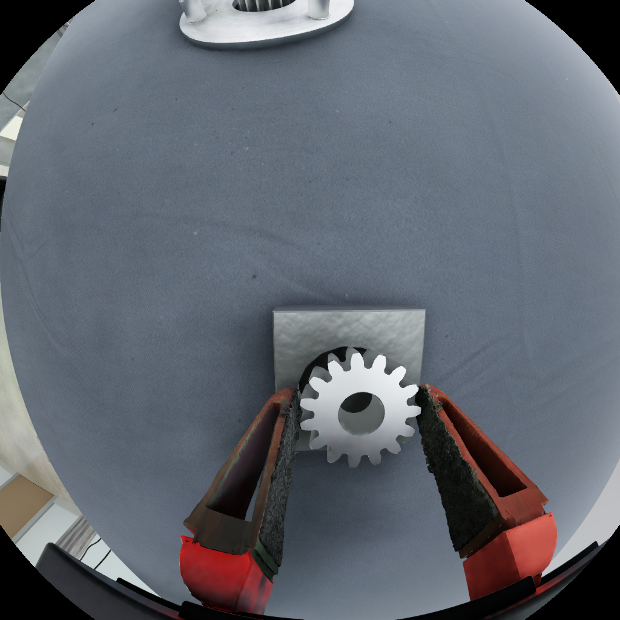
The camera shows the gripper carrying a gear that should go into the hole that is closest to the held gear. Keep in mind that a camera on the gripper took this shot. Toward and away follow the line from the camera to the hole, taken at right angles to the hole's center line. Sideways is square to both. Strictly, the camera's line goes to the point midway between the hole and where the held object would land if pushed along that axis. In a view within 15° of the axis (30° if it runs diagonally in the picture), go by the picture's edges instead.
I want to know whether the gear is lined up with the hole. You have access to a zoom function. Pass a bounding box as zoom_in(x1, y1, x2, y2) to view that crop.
zoom_in(240, 280, 440, 480)
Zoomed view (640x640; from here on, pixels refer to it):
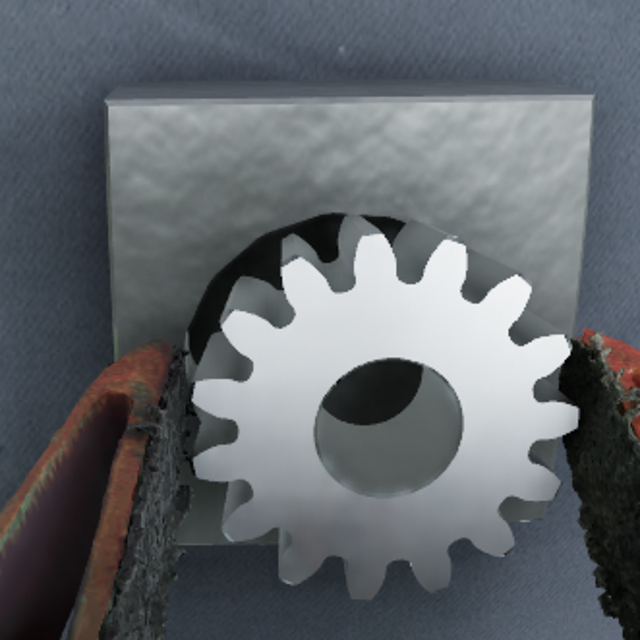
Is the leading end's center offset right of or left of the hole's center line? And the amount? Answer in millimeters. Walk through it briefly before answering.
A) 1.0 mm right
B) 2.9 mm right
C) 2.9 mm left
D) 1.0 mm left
Leading end at (366, 371), hole at (340, 361)
Gap along the axis ≈ 5.8 mm
Pushed straight in, it lands at (359, 353)
Its miss has a component of 20.9 px right
Scale that way ≈ 7.19 px/mm
Offset = 20.9 / 7.19 = 2.9 mm
=> B
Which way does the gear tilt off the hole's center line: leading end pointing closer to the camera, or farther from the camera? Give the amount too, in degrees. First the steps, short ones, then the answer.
If it were straight, the gear would be seen about 28° from end-on
It's seen about 16° from end-on
Its back end leans 28 - 16 = 12° closer to the camera, so its leading end points farther from the camera
=> 12 degrees farther
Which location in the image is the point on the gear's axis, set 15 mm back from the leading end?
(378, 402)
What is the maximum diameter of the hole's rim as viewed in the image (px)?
310
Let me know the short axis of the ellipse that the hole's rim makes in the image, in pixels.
269
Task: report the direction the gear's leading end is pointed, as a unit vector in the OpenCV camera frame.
[0.07, 0.08, 0.99]
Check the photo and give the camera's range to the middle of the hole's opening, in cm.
11.8 cm
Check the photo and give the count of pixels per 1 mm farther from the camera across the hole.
6.3
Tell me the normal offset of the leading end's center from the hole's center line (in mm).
2.9
